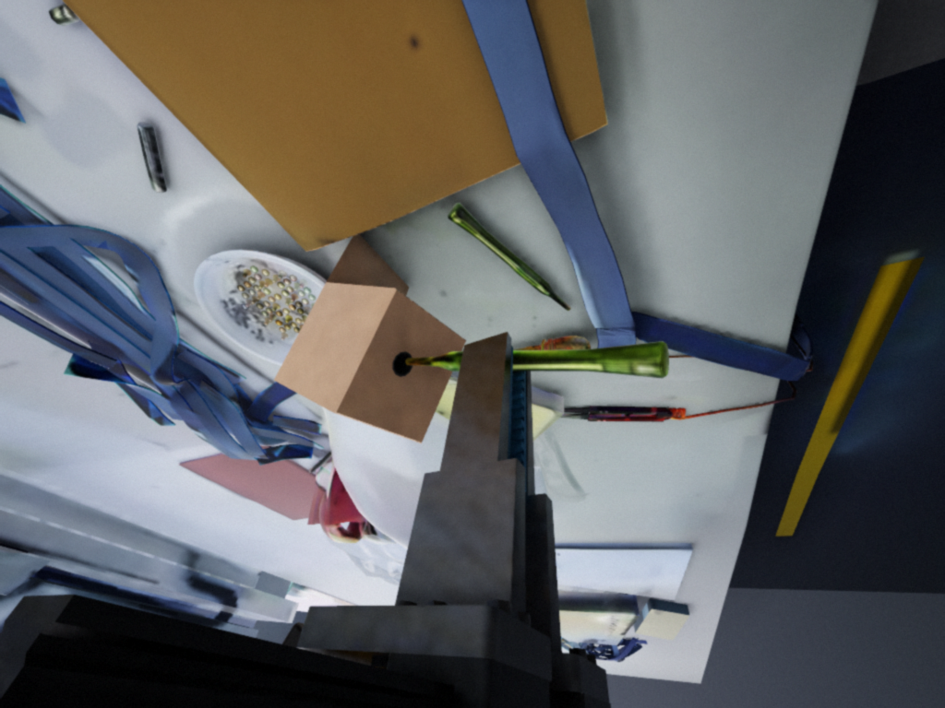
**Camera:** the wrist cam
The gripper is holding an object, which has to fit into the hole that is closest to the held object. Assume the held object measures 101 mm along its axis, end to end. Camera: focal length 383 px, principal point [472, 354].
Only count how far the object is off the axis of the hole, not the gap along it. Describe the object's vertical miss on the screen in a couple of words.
Too far up
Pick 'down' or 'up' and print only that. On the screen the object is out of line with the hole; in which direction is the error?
up
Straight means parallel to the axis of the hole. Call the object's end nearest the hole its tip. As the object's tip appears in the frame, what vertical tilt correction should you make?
Tip tilted up
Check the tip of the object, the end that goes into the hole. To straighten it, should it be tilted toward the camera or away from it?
Away from it
